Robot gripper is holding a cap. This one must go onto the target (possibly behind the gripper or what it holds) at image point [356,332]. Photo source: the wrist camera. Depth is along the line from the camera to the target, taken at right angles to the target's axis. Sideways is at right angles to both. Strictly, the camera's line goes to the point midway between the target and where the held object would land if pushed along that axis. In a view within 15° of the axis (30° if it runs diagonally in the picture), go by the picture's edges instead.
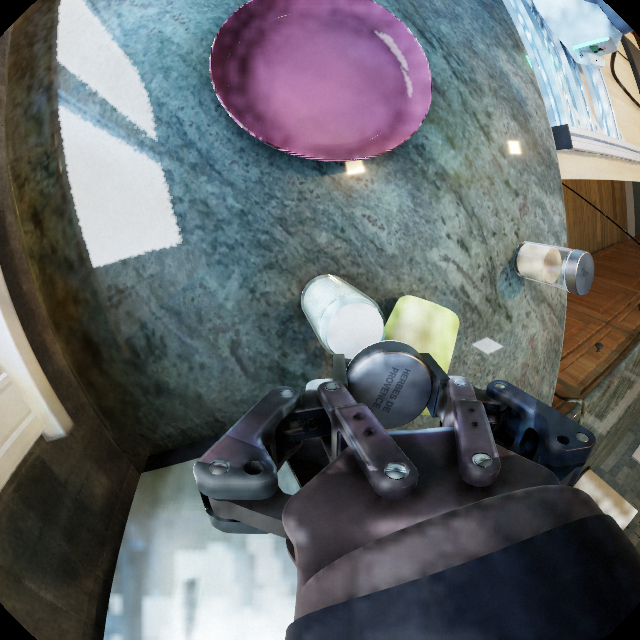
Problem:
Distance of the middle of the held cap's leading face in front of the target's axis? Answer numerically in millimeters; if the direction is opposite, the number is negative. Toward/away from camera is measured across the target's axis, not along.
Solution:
-15
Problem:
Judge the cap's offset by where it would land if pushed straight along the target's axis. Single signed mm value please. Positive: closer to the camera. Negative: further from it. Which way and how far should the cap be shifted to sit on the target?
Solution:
15
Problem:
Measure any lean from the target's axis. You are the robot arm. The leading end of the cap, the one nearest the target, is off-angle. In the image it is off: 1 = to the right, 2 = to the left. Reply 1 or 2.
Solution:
1
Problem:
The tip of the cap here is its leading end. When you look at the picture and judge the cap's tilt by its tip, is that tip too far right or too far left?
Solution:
The tip is too far right.
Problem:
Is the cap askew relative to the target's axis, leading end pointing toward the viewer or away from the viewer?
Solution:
away
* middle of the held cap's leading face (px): (385, 379)
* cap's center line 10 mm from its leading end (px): (389, 388)
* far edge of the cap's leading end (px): (408, 406)
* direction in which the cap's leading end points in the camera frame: [0.05, -0.27, 0.96]
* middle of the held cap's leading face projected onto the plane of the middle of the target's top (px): (364, 354)
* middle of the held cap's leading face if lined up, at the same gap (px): (378, 355)
